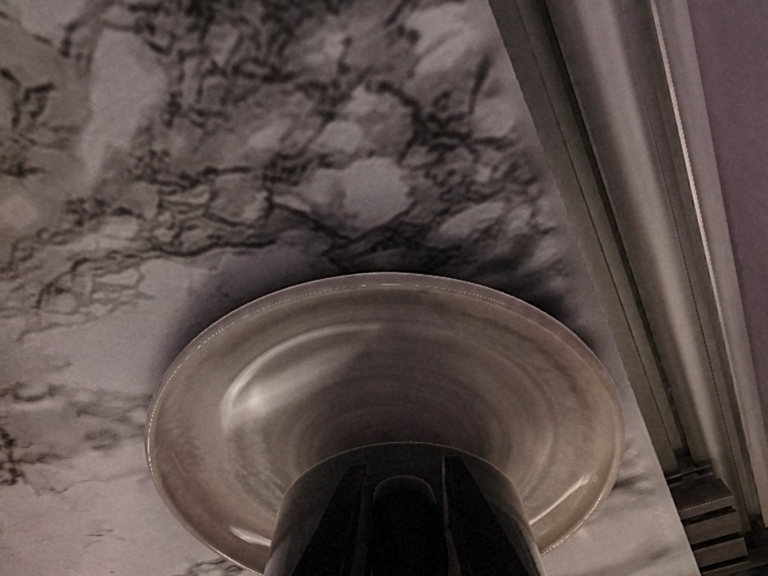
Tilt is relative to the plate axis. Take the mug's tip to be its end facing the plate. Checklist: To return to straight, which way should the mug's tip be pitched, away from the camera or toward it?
The tip should be pitched 4° away from the camera.
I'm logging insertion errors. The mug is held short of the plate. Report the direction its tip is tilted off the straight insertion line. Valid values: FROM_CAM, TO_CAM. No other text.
TO_CAM
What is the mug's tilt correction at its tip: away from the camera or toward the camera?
The tip needs 4° away from the camera.
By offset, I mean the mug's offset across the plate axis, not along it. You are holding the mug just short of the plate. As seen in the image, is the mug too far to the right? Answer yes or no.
Yes
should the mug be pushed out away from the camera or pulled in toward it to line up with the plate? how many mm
pulled in toward the camera, 3.8 mm
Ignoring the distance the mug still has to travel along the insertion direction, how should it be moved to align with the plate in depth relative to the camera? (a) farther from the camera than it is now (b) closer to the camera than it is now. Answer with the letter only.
b
